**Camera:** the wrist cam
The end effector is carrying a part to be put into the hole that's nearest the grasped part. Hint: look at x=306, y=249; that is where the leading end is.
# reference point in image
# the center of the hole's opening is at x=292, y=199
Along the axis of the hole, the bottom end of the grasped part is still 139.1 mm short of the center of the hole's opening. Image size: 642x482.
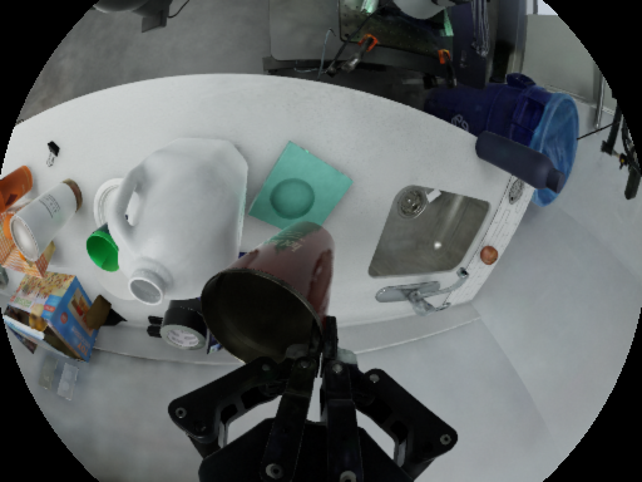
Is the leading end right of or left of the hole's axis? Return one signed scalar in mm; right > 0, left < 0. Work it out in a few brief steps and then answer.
Leading end at x=306, y=249, hole at x=292, y=199
Gap along the axis ≈ 139.1 mm
Pushed straight in, it lands at x=292, y=198
Its miss has a component of 0.4 px right
Scale that way ≈ 0.6 px/mm
Offset = 0.4 / 0.6 = 0.7 mm
Answer: 0.7
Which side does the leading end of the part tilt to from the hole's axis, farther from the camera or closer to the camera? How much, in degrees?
21° farther
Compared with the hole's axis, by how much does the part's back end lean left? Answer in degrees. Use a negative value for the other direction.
19
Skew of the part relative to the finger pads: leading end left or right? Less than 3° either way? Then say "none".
Right
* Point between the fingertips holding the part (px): x=323, y=324
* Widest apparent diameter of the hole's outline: 45 px
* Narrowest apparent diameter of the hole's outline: 40 px
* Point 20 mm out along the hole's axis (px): x=293, y=204
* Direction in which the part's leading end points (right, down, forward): [0.18, -0.34, 0.92]
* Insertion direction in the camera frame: [-0.22, -0.58, 0.79]
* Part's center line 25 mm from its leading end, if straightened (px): x=310, y=263
